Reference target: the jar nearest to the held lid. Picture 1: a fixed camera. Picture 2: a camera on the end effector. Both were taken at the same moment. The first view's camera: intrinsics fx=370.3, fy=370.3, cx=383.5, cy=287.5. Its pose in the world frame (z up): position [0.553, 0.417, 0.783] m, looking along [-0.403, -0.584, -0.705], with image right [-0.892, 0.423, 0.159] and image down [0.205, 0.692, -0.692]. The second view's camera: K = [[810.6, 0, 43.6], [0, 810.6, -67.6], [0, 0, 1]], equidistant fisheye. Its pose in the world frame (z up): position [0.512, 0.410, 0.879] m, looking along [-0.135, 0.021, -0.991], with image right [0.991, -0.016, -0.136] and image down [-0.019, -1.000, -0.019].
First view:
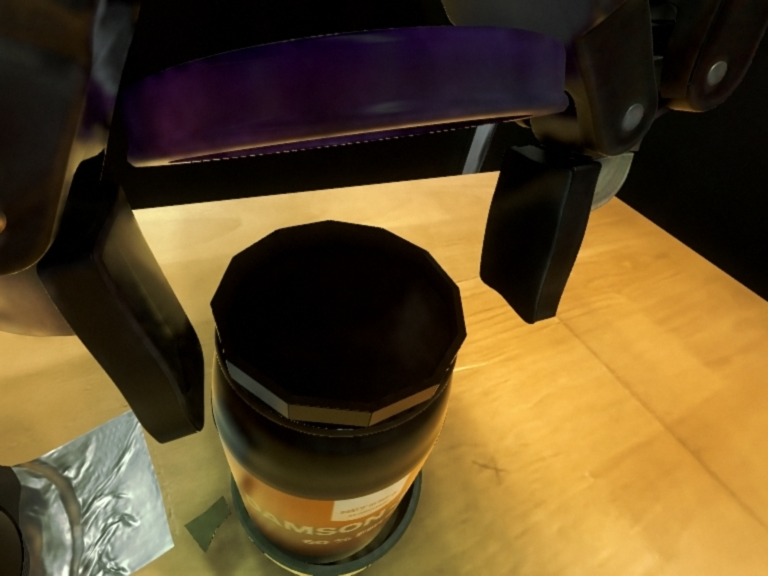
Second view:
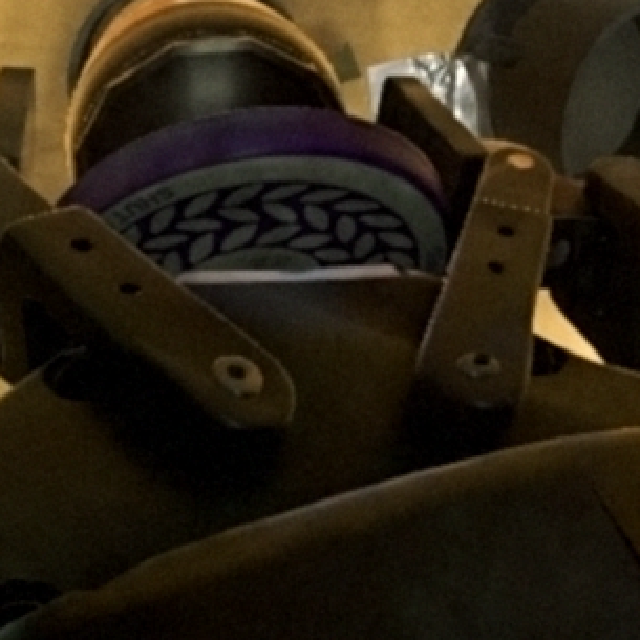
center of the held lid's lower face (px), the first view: (353, 140)
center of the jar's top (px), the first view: (345, 294)
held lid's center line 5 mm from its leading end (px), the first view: (348, 108)
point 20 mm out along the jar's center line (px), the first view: (353, 228)
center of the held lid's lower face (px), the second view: (243, 262)
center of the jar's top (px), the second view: (220, 184)
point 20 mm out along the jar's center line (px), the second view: (228, 215)
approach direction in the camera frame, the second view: [0.14, 0.02, 0.99]
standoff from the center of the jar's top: 38 mm
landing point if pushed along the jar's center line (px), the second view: (225, 194)
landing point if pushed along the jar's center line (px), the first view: (337, 289)
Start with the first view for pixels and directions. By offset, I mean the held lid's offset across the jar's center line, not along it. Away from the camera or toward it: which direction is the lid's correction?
Toward the camera.
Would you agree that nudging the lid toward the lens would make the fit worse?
No
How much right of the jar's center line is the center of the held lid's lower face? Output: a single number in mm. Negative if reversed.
-2
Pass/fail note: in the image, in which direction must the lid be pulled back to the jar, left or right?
Right
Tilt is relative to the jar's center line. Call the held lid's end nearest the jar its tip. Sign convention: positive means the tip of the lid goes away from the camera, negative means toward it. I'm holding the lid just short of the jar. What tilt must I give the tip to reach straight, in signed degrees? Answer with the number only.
25.2
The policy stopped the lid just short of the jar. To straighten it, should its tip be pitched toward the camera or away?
Its tip should be pitched away from the camera.
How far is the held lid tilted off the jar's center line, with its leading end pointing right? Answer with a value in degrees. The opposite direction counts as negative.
15.3
